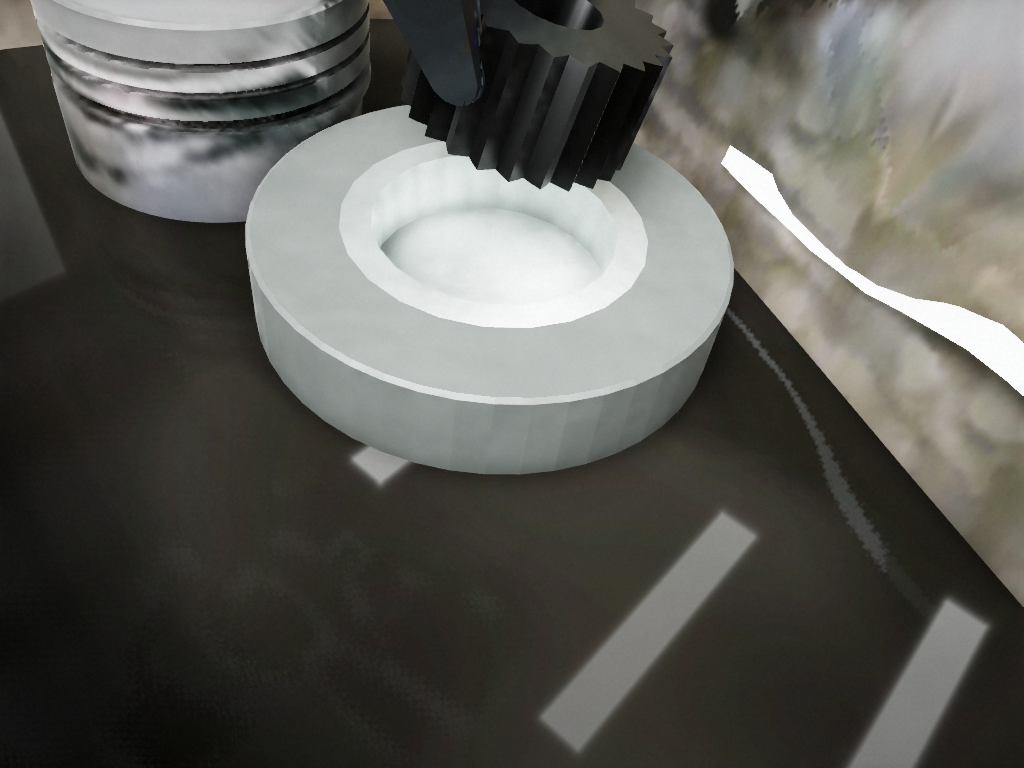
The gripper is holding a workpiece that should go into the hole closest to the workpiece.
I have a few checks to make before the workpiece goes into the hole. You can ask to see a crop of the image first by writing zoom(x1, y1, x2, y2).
zoom(240, 0, 750, 510)
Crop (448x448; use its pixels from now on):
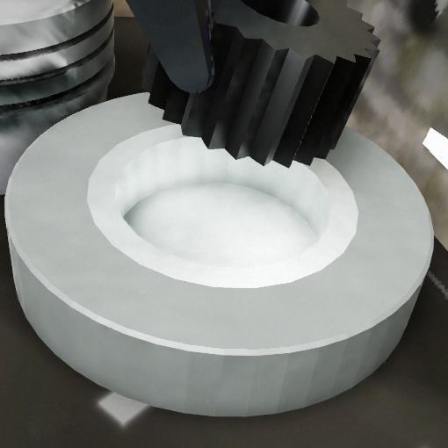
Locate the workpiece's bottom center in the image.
[240, 106]
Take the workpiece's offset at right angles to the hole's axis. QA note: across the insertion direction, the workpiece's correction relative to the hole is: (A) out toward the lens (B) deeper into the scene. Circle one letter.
A
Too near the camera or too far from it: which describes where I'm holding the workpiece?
Too far from it.
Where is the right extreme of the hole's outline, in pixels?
[331, 208]
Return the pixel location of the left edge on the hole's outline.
[116, 182]
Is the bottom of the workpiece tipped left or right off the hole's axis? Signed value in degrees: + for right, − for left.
-12
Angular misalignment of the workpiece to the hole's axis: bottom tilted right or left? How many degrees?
12° left
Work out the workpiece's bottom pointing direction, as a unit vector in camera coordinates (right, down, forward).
[-0.31, 0.68, 0.66]
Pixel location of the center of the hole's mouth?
[224, 195]
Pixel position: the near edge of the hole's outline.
[215, 266]
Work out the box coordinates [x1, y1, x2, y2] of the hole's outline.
[115, 135, 331, 267]
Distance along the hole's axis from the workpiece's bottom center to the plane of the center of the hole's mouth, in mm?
16 mm
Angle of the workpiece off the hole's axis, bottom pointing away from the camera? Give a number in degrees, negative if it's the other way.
-3
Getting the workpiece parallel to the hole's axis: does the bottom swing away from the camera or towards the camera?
away
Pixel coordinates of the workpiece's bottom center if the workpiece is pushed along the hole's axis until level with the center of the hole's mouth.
[232, 175]
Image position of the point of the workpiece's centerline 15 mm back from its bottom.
[266, 32]
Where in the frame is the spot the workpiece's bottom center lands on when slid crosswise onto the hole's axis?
[232, 125]
